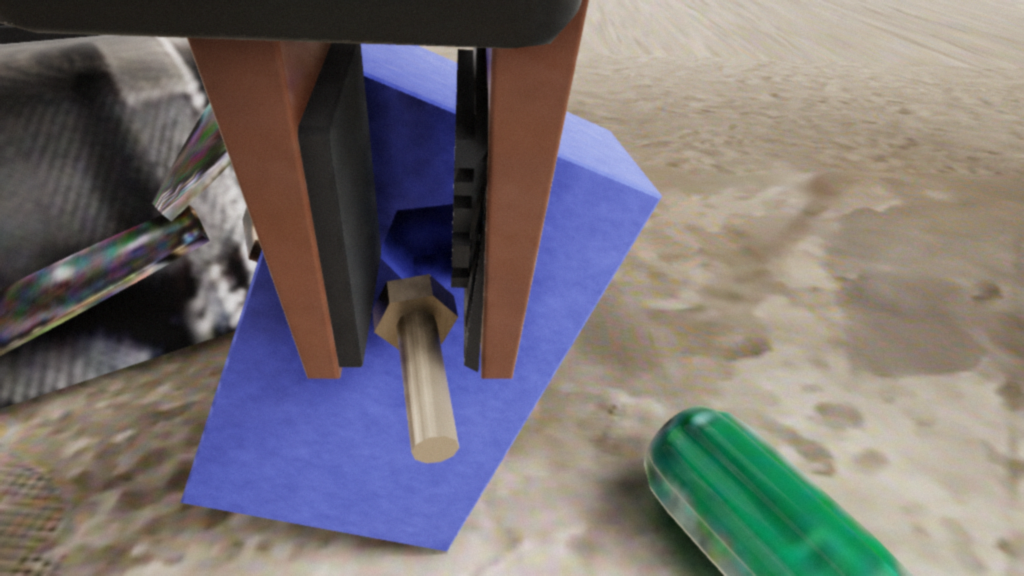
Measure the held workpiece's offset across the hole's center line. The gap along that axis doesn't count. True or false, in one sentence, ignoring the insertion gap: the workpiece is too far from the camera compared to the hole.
True, it is too far from the camera.

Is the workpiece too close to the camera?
No.

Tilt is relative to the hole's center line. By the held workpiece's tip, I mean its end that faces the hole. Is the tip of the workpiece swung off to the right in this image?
No.

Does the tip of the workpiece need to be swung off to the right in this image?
Yes.

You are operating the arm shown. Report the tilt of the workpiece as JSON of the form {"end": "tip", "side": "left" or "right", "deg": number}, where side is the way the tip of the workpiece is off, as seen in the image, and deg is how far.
{"end": "tip", "side": "left", "deg": 5}

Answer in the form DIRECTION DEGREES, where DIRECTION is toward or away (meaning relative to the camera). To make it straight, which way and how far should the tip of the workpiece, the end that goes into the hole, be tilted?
away 13

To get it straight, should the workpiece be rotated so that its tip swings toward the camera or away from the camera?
Away from the camera

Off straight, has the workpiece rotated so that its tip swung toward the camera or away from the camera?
Toward the camera

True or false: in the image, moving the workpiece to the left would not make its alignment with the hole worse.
False
